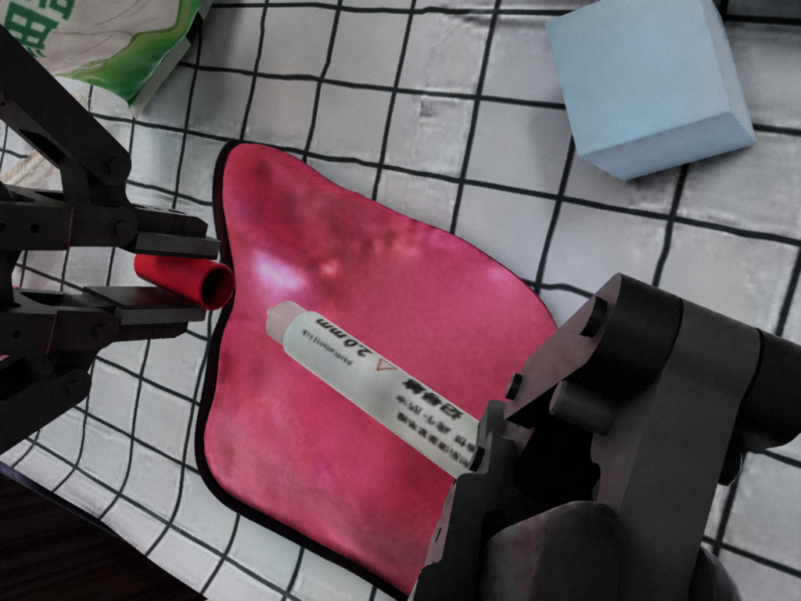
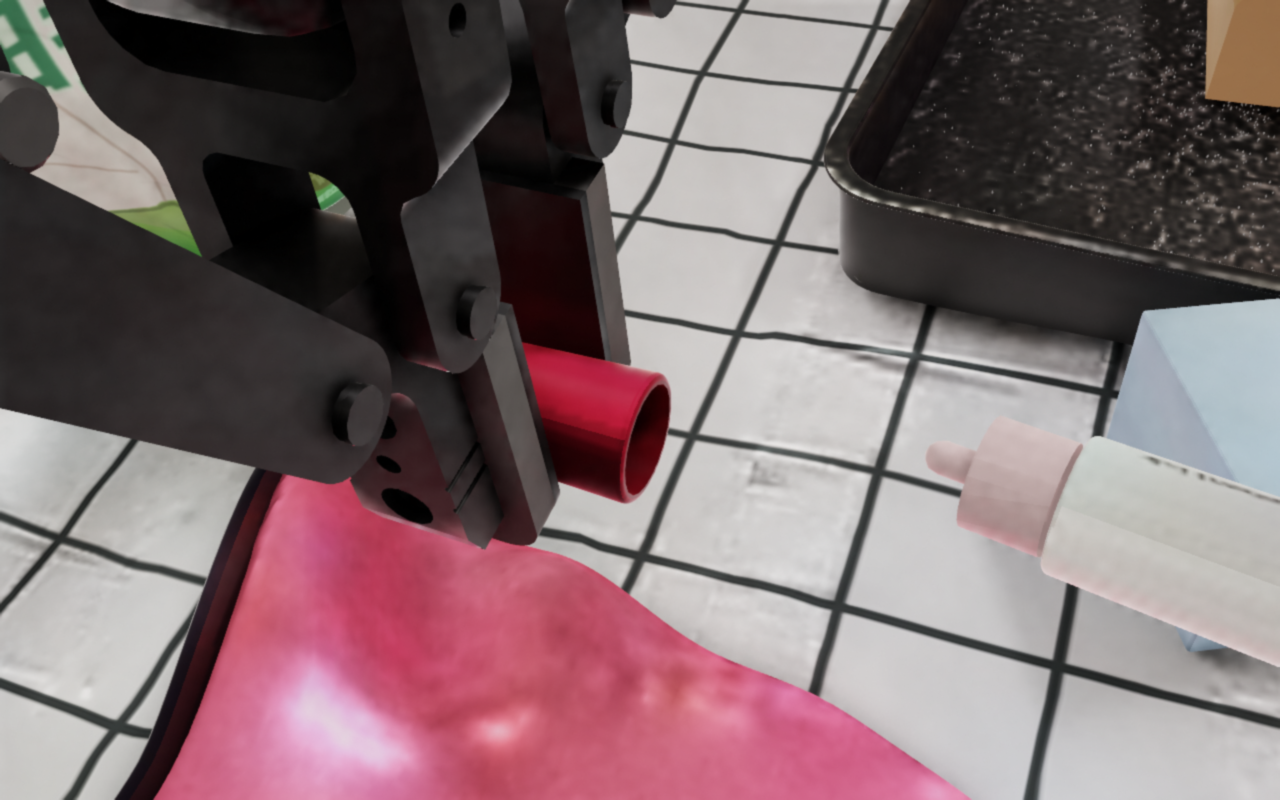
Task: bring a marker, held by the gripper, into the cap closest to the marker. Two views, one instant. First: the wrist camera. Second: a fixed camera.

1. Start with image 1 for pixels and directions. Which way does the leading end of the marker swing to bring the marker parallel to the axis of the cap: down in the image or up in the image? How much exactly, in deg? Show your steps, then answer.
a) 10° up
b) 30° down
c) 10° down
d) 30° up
Leading end at (269, 310)
50 mm back along its center line: (385, 392)
If it were straight, that would be at (401, 362)
The difference has a component of 33.3 px down in the image
At about 3.7 px/mm, that's 33.3 / 3.7 = 9.0 mm
Its back end leans asin(9.0 / 50) = 10° that way, so its leading end points up in the image
Answer: c

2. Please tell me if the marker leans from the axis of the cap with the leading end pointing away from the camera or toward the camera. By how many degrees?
Away, 1°

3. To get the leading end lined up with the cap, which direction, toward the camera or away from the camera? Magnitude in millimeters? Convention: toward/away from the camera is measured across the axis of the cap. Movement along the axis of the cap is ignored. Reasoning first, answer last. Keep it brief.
Image 1: leading end at (269, 310), cap at (217, 288)
Image 2: leading end at (926, 451), cap at (648, 439)
Let g be the gap along the axis, d the offset away from image 1's camera, and s the offset downward in image 1
s ≈ 0.5 mm
In image 1 it looks 16.9 mm out along the axis: 0.72 g + 0.7 d = 16.9
In image 2 it looks -6.8 mm across the axis (down is positive): 0.76 d + 0.65 s = -6.8
Solving: g = 32.6 mm, d = -9.4 mm
Answer: Away, 9.4 mm
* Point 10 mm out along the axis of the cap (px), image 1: (237, 296)
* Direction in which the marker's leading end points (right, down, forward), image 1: [-0.72, -0.44, 0.53]
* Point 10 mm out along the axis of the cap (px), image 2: (725, 461)
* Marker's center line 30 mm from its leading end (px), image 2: (1218, 559)
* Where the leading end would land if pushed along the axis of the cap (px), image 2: (647, 379)
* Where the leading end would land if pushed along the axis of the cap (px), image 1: (197, 282)
